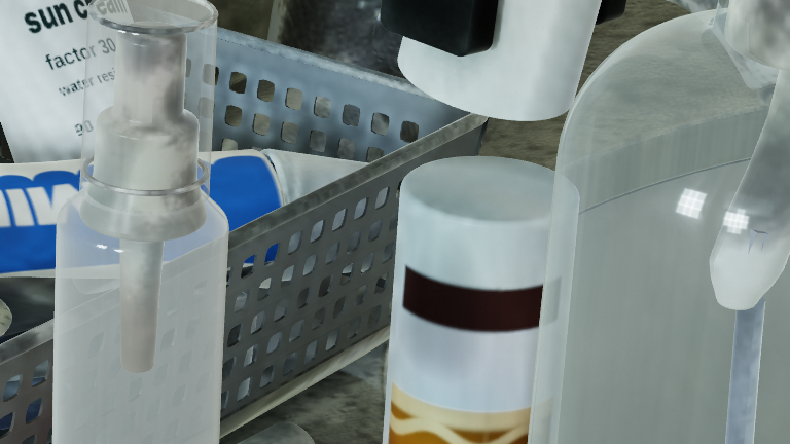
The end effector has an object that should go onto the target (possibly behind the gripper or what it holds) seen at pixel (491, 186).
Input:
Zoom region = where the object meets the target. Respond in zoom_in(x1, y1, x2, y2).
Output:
zoom_in(230, 0, 620, 390)
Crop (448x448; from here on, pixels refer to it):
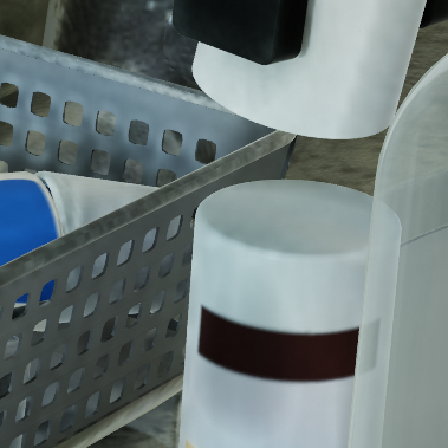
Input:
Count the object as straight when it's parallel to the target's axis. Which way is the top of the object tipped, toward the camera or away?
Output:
toward
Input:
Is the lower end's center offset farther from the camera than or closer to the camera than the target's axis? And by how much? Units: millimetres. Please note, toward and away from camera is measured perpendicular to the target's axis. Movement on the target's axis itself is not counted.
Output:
0.4 mm farther
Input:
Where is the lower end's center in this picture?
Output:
(293,91)
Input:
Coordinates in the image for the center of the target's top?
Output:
(300,214)
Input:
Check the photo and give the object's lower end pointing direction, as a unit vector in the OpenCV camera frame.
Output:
[-0.22, 0.88, 0.43]
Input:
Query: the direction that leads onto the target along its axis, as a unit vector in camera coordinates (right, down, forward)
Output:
[-0.07, 0.92, 0.38]
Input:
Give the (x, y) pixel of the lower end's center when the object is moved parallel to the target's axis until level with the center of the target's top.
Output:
(283,212)
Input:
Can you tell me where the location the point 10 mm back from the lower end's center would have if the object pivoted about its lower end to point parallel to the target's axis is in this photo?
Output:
(298,33)
